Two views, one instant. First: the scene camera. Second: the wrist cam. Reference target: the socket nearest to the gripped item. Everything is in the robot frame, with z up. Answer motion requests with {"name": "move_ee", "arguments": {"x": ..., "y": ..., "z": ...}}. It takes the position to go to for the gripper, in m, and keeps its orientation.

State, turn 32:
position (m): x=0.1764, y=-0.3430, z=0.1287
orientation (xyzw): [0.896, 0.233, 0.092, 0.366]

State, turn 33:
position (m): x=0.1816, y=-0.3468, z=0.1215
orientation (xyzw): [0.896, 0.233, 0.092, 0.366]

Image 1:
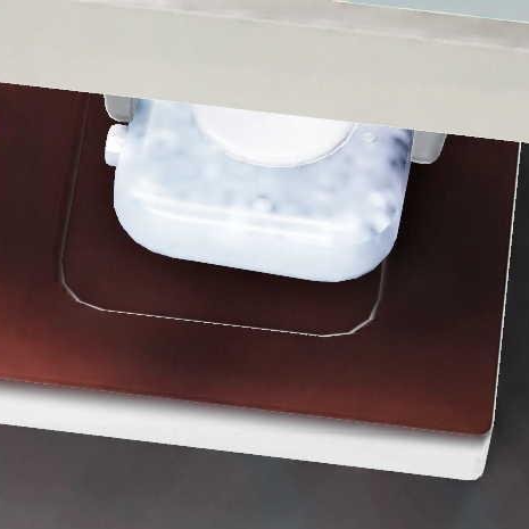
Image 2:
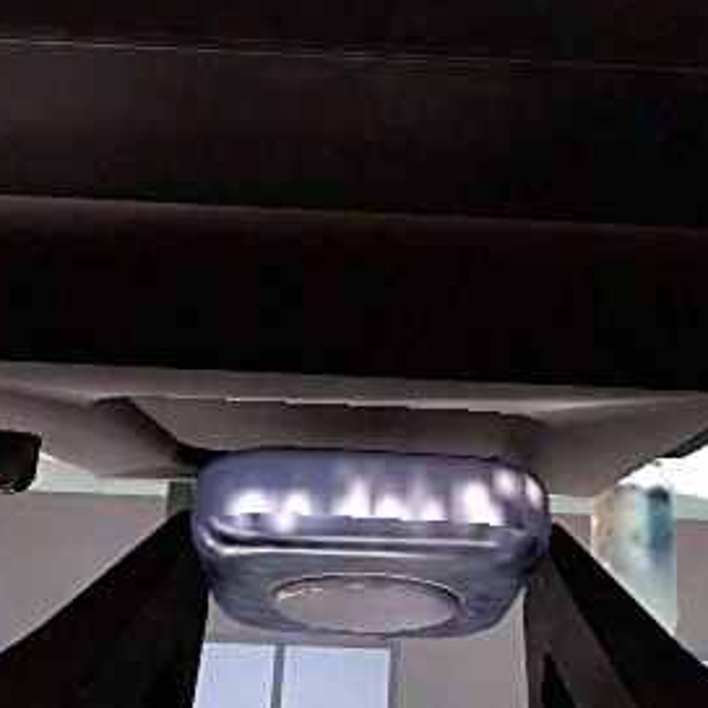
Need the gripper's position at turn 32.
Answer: x=0.1764, y=-0.3430, z=0.1287
